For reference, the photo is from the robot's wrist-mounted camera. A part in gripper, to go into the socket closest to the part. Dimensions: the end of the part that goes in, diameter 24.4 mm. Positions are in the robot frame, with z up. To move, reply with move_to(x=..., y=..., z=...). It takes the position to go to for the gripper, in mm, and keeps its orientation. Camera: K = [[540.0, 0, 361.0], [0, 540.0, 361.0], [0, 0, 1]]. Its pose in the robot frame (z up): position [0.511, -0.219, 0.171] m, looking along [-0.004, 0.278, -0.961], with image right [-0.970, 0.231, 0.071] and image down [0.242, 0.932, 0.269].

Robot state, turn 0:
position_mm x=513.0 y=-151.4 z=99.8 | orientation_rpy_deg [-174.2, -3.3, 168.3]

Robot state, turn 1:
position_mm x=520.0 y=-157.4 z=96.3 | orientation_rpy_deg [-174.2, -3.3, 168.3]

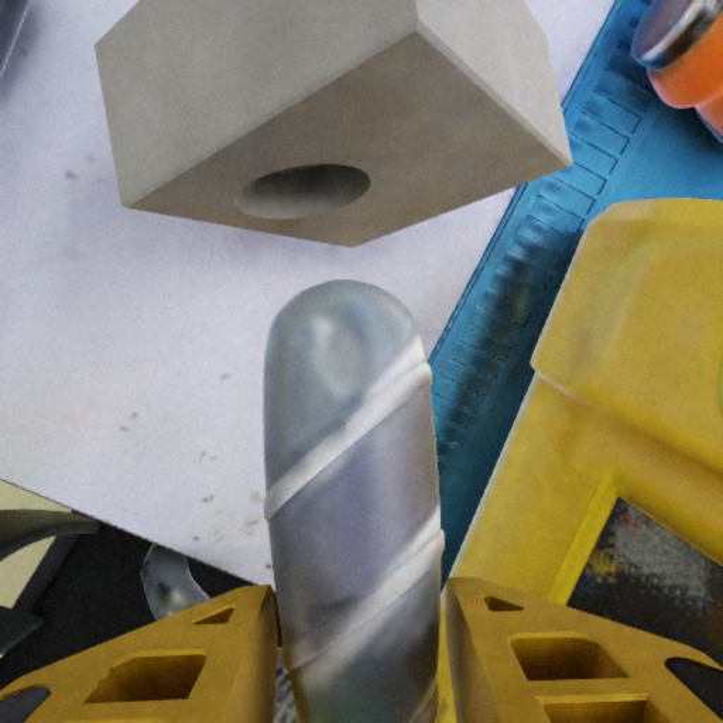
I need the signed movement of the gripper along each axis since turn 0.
x=7.0 y=-6.0 z=-3.5

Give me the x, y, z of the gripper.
x=520.0 y=-157.4 z=96.3
